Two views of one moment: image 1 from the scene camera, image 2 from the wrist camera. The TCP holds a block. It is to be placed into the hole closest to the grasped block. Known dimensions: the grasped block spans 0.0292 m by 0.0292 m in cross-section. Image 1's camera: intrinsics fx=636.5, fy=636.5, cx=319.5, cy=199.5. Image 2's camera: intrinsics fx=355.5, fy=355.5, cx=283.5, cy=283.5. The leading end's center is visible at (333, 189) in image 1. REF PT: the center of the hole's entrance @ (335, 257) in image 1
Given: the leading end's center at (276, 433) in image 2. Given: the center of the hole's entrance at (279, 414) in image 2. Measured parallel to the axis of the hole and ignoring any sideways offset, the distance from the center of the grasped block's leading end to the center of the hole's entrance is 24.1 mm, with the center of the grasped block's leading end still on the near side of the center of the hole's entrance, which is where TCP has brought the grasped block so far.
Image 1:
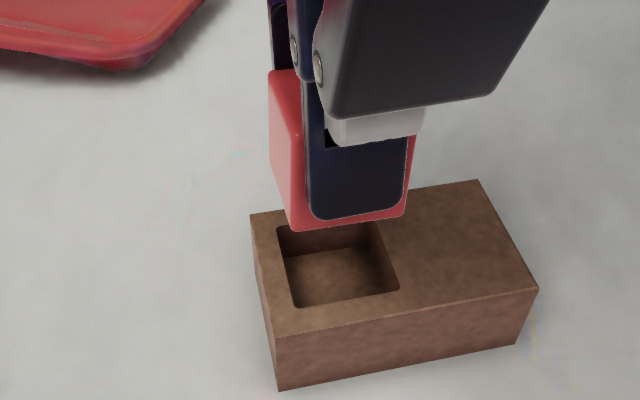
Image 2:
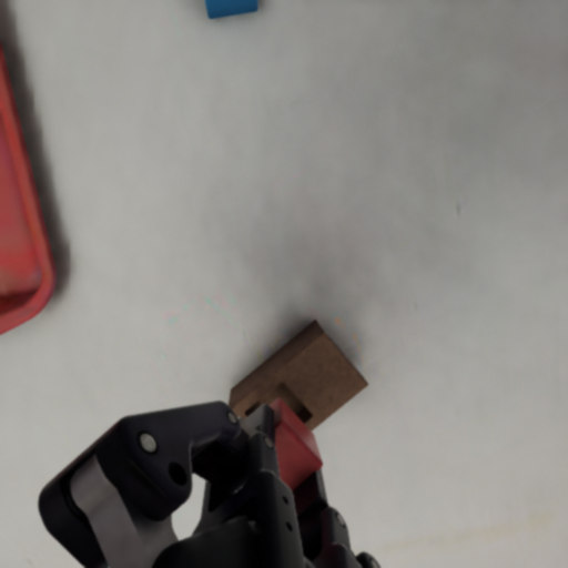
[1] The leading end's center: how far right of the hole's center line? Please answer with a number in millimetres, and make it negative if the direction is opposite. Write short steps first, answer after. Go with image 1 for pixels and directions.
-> Leading end at (333, 189), hole at (335, 257)
Gap along the axis ≈ 24.1 mm
Pushed straight in, it lands at (330, 247)
Its miss has a component of 5.3 px left
Scale that way ≈ 3.47 px/mm
Offset = 5.3 / 3.47 = 1.5 mm
So: -1.5
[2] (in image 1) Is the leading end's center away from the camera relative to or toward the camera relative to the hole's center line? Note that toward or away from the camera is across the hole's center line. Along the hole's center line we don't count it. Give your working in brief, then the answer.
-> Image 1: leading end at (333, 189), hole at (335, 257)
Image 2: leading end at (276, 433), hole at (279, 414)
Let g be the gap along the axis, d the offset away from image 1's camera, and s the offset to the right in image 1
s ≈ -1.5 mm
In image 1 it looks 17.6 mm out along the axis: 0.62 g + 0.78 d + 0.01 s = 17.6
In image 2 it looks 9.4 mm out along the axis: 0.49 g - 0.83 d - 0.26 s = 9.4
Solving: g = 24.1 mm, d = 3.4 mm
So: Away
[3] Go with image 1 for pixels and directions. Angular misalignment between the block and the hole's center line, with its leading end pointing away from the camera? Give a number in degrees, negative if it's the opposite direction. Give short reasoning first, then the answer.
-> Leading end at (333, 189)
10 mm back along its center line: (335, 159)
If it were straight, that would be at (334, 161)
The difference has a component of 2.5 px away from the camera
At about 2.71 px/mm, that's 2.5 / 2.71 = 0.9 mm
Its tail end leans asin(0.9 / 10) = 5° that way, so its leading end points toward the camera
So: -5
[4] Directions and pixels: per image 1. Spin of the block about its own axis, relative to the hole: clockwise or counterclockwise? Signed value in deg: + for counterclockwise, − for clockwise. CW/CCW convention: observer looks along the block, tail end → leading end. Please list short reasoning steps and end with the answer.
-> Across its leading end, its midline runs from (279, 196) to (386, 182)
Matched to the hole, that would run from (278, 195) to (386, 182)
So it's rolled about 2° counterclockwise
So: 2
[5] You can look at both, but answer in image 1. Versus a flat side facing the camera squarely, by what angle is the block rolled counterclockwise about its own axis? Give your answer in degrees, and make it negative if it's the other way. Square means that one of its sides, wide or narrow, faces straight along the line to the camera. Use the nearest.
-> 18
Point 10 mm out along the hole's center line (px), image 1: (337, 234)
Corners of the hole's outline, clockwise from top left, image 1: (275, 226), (371, 211), (401, 289), (294, 309)
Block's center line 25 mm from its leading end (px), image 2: (279, 459)
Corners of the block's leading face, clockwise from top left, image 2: (237, 432), (279, 395), (315, 434), (274, 471)
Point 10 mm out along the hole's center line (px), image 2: (280, 423)
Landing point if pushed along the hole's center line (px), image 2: (274, 410)
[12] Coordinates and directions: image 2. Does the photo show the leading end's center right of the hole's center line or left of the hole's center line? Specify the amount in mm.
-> Left, 2.5 mm
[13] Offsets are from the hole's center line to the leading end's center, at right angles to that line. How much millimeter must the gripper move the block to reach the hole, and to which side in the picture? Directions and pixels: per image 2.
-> 2.5 mm to the right
